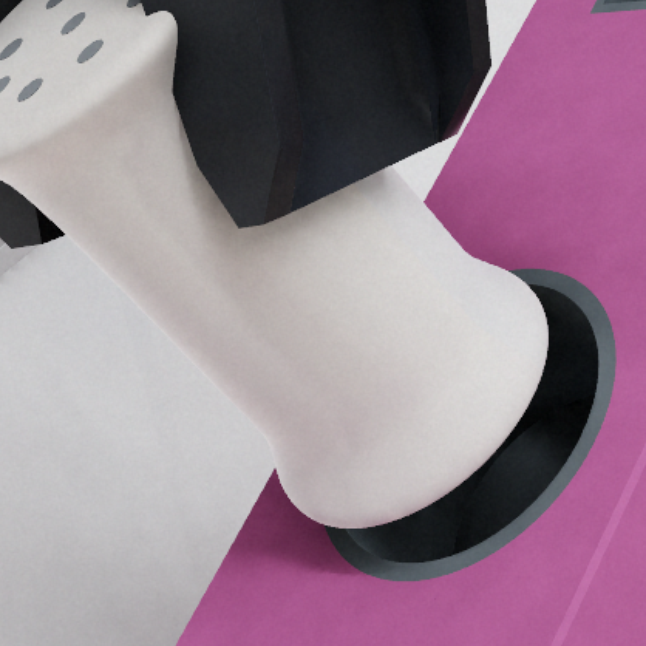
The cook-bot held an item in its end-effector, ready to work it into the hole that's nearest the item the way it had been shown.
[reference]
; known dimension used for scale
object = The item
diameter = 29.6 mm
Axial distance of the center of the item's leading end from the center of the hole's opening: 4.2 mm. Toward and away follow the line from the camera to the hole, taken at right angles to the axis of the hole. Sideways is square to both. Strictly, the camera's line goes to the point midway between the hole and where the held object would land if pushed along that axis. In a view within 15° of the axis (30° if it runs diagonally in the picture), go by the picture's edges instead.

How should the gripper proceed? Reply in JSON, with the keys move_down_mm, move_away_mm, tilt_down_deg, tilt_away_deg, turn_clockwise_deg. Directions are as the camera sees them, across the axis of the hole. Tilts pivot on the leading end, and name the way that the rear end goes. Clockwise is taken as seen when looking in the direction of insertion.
{"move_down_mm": -1.6, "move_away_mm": -1.4, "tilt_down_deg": 5, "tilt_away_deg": -3, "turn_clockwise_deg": 0}
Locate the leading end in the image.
(416, 399)
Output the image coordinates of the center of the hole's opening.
(461, 417)
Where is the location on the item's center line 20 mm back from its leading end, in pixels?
(289, 260)
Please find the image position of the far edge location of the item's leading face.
(355, 344)
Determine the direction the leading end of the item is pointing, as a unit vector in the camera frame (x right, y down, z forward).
[0.57, 0.67, 0.47]
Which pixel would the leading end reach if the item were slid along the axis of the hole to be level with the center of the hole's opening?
(443, 423)
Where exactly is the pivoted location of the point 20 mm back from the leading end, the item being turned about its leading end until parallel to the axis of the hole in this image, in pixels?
(281, 278)
